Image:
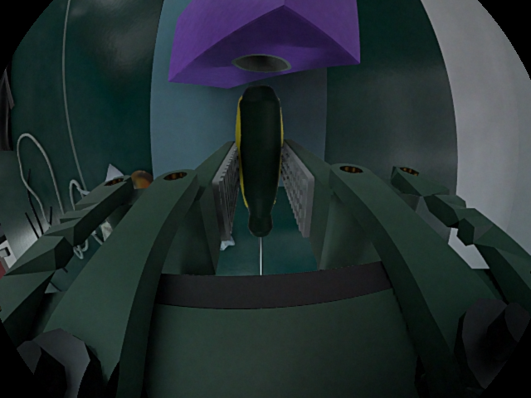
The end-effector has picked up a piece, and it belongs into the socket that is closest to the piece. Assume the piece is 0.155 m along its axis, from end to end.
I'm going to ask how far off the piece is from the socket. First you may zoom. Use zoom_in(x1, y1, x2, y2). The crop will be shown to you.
zoom_in(110, 20, 360, 270)
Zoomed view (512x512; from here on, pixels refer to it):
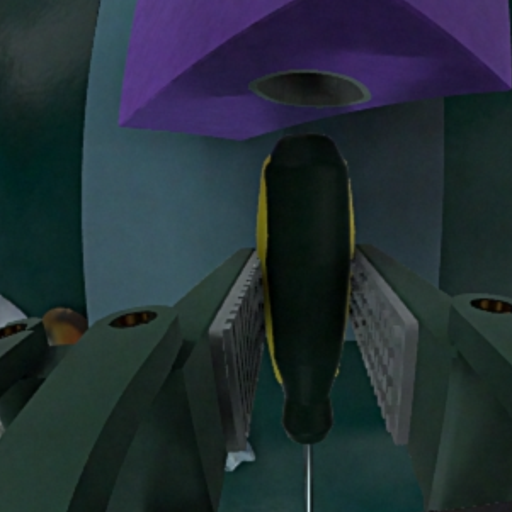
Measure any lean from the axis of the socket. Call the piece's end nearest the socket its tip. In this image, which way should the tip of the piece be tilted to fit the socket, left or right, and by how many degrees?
Right, 3 degrees
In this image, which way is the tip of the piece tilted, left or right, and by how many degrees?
Left, 3 degrees
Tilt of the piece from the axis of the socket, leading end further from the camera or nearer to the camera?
Nearer
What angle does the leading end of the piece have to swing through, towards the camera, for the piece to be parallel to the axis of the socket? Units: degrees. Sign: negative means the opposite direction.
-5
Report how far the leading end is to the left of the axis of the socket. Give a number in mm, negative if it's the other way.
0.5
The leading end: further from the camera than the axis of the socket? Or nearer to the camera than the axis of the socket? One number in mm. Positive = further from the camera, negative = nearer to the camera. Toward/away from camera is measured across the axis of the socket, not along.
0.6
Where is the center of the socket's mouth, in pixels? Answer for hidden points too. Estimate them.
x=310, y=90
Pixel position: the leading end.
x=305, y=133
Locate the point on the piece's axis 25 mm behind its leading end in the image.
x=305, y=223
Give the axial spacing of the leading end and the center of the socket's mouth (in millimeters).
12.5 mm
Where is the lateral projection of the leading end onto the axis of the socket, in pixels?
x=307, y=132
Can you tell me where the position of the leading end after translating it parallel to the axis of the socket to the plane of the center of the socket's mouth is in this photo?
x=308, y=91
